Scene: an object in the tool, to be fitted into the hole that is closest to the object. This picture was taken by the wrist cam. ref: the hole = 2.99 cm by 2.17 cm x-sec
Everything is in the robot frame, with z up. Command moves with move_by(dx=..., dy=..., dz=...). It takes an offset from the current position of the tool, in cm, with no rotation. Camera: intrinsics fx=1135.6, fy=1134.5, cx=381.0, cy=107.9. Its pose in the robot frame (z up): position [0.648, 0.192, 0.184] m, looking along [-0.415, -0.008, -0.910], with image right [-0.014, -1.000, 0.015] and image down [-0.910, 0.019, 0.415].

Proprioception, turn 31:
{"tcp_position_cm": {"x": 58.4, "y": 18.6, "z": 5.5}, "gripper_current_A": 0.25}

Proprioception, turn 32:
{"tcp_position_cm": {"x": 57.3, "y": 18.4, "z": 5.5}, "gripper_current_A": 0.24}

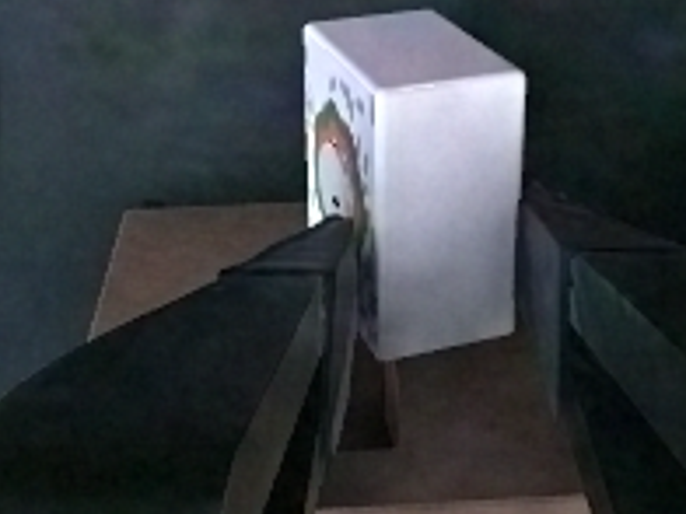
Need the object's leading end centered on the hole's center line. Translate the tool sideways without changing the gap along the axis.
move_by(dx=0.0, dy=1.2, dz=0.2)
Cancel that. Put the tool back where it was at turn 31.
move_by(dx=1.1, dy=0.2, dz=0.0)
